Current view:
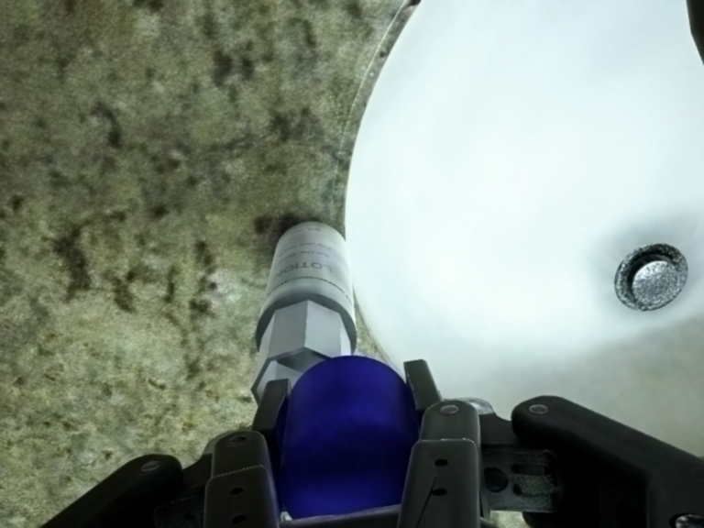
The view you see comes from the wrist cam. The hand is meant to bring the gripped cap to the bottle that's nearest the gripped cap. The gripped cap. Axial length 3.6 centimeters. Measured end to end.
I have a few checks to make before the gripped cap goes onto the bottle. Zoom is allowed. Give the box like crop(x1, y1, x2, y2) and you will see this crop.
crop(180, 208, 500, 528)
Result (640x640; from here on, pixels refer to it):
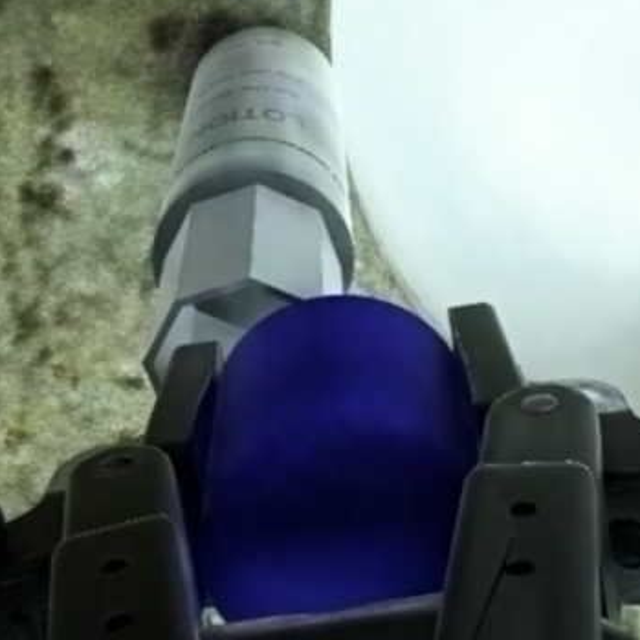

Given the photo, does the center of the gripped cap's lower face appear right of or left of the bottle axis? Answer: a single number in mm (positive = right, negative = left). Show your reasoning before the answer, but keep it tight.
Leading end at (341, 406), bottle at (246, 369)
Gap along the axis ≈ 7.7 mm
Pushed straight on, it lands at (339, 375)
Its miss has a component of 93.2 px right
Scale that way ≈ 6.71 px/mm
Offset = 93.2 / 6.71 = 13.9 mm
Final answer: 13.9

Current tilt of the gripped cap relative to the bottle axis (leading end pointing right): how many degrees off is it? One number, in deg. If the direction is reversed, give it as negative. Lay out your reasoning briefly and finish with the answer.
Leading end at (341, 406)
30 mm back along its center line: (346, 549)
If it were straight, that would be at (351, 553)
The difference has a component of 5.5 px left
At about 8.34 px/mm, that's 5.5 / 8.34 = 0.7 mm
Its back end leans asin(0.7 / 30) = 1° that way, so its leading end points right
Final answer: 1

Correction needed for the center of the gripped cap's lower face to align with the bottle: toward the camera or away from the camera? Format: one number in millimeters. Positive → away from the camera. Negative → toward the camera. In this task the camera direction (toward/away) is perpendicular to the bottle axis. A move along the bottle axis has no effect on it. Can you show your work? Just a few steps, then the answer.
Leading end at (341, 406), bottle at (246, 369)
Gap along the axis ≈ 7.7 mm
Pushed straight on, it lands at (339, 375)
Its miss has a component of 8.1 px away from the camera
Scale that way ≈ 5.74 px/mm
Offset = 8.1 / 5.74 = 1.4 mm
Final answer: -1.4
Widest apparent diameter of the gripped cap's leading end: 251 px
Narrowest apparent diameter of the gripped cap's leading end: 214 px
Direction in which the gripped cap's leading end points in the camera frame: [-0.02, -0.34, 0.94]
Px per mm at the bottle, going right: 6.7
